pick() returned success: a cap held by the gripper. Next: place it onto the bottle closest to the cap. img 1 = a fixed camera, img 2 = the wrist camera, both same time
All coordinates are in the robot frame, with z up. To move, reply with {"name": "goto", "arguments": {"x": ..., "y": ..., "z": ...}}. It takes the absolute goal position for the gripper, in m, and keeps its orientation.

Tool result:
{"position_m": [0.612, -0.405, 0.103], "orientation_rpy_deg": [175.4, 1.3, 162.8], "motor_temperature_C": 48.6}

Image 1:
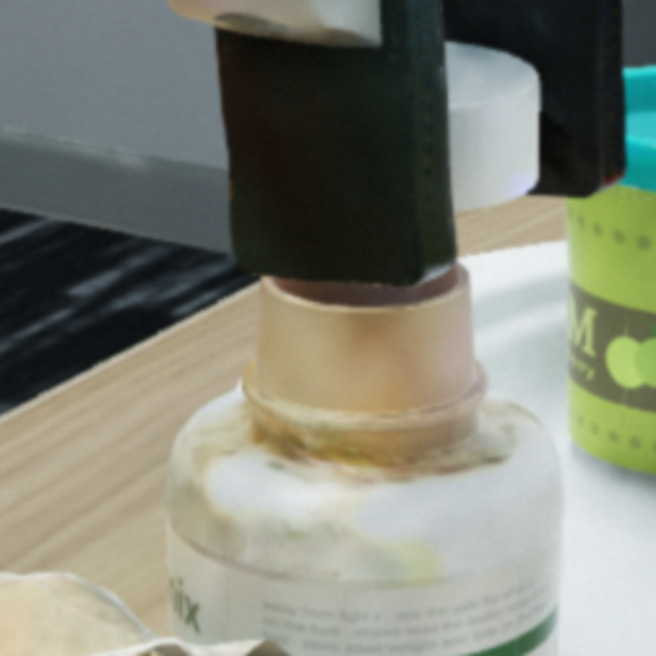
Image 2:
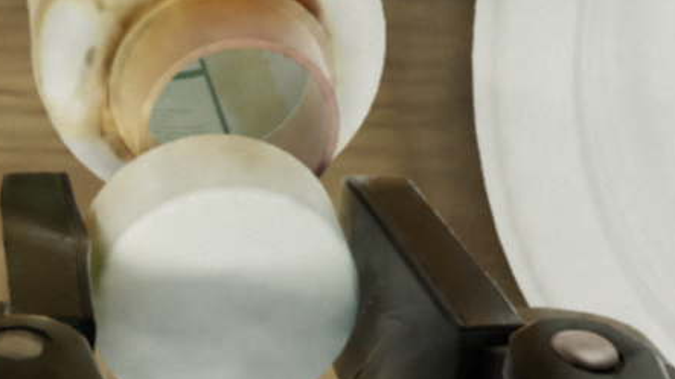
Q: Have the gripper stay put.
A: {"name": "goto", "arguments": {"x": 0.612, "y": -0.405, "z": 0.103}}
